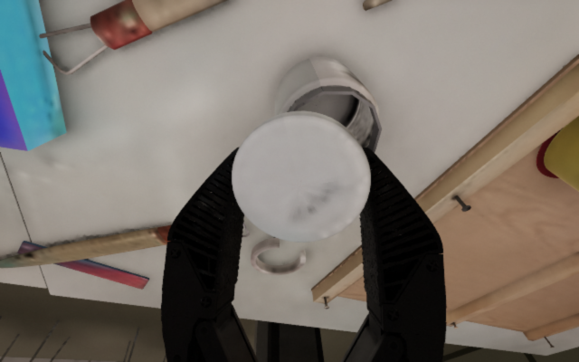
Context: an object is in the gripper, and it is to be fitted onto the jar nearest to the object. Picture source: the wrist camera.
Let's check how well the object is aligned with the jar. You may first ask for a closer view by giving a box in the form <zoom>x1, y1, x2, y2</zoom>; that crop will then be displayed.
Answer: <zoom>90, 60, 380, 350</zoom>
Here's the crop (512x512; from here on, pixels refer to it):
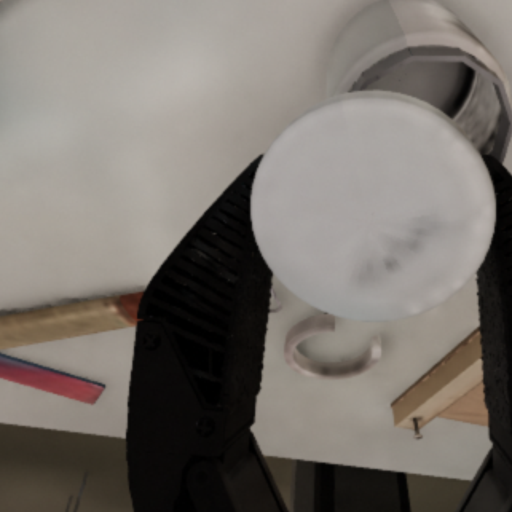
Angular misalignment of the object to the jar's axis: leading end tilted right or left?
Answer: right
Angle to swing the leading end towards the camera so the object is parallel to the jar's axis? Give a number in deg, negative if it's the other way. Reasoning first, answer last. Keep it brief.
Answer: Leading end at (371, 207)
10 mm back along its center line: (369, 223)
If it were straight, that would be at (375, 232)
The difference has a component of 9.2 px towards the camera
At about 3.08 px/mm, that's 9.2 / 3.08 = 3.0 mm
Its back end leans asin(3.0 / 10) = 17° that way, so its leading end points away from the camera
=> +17
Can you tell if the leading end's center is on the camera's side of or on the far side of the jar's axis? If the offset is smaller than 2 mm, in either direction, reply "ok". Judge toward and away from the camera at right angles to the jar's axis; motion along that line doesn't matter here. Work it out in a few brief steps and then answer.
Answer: Leading end at (371, 207), jar at (424, 143)
Gap along the axis ≈ 22.5 mm
Pushed straight on, it lands at (365, 160)
Its miss has a component of 1.5 px away from the camera
Scale that way ≈ 2.82 px/mm
Offset = 1.5 / 2.82 = 0.5 mm
=> ok
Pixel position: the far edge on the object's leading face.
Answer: (395, 299)
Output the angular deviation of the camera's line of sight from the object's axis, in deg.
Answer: 23°
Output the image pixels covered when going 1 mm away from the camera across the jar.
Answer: 2.9
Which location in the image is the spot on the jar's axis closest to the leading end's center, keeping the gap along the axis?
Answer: (440, 188)
